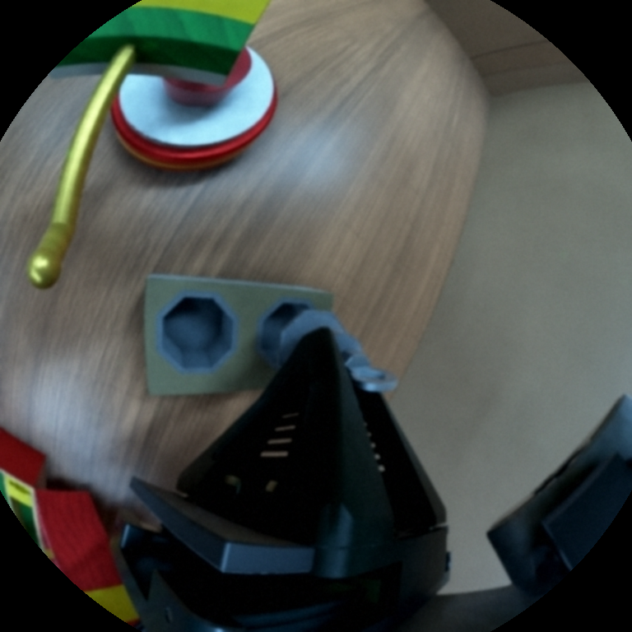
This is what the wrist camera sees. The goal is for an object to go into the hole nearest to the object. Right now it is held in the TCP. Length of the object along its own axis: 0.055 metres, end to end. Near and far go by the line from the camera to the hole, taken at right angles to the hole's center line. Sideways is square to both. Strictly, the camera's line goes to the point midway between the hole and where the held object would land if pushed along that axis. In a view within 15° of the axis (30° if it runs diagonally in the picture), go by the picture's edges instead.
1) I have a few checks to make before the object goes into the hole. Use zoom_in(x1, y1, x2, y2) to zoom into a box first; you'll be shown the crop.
zoom_in(220, 230, 430, 440)
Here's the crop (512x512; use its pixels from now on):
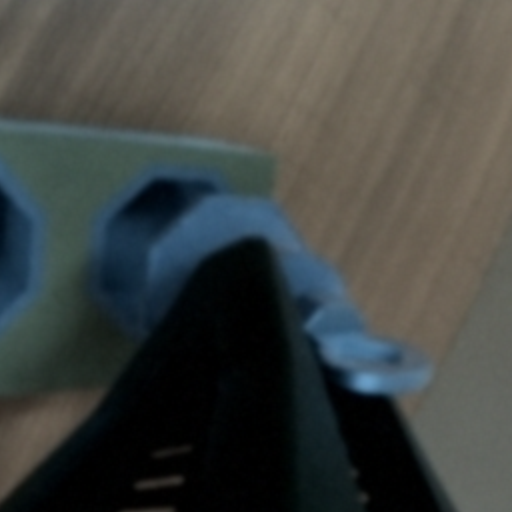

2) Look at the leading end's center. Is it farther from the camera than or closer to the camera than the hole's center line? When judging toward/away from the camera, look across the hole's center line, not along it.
Closer

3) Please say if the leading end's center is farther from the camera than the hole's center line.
No

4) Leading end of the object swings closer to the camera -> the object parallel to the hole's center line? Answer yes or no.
Yes

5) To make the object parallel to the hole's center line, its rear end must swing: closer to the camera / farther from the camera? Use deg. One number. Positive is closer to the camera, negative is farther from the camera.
-5

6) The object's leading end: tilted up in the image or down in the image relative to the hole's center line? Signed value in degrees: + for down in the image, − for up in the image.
1

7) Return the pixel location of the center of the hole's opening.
(174, 255)

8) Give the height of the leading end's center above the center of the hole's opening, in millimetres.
26.8
